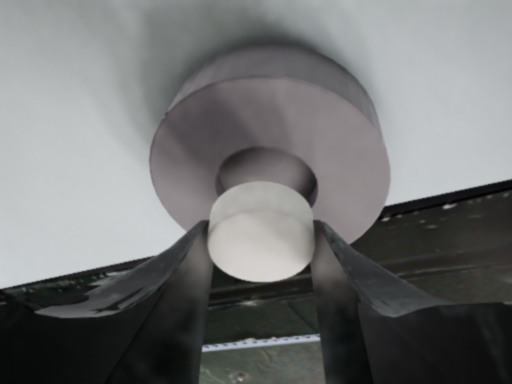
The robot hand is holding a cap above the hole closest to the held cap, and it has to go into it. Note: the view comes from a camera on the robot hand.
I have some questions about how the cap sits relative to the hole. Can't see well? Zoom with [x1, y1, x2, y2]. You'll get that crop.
[180, 140, 350, 310]
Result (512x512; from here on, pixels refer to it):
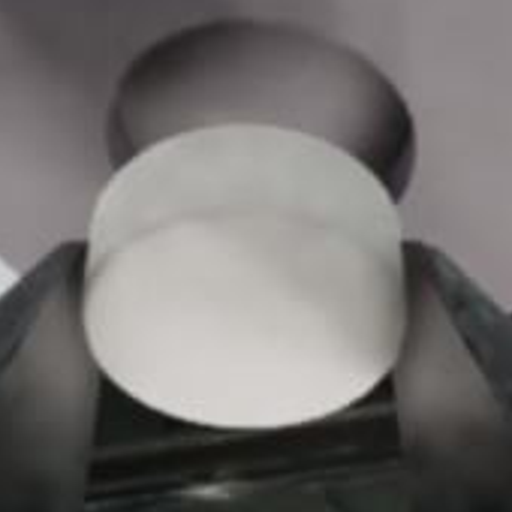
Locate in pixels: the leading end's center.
(245, 245)
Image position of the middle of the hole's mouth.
(258, 149)
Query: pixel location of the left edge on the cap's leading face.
(91, 230)
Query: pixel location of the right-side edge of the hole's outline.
(412, 172)
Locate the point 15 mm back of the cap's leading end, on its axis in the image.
(243, 326)
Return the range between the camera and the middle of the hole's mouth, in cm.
16.5 cm
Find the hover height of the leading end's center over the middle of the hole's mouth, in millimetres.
18 mm
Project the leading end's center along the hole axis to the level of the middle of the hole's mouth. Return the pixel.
(258, 160)
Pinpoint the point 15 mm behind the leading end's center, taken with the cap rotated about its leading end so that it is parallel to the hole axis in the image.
(232, 328)
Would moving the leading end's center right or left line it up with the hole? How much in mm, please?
0 mm
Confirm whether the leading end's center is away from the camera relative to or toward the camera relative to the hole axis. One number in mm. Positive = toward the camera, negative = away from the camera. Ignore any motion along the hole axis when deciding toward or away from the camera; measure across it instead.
-2
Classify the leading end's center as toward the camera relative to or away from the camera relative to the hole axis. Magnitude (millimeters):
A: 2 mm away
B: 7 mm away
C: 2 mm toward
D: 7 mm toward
A
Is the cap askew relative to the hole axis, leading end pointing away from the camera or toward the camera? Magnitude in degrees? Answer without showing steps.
Away, 2°
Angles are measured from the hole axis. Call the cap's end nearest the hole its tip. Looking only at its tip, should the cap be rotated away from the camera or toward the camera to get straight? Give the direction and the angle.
Toward the camera, 2°
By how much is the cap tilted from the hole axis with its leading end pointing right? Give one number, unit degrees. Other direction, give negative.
-5
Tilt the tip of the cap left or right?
Right
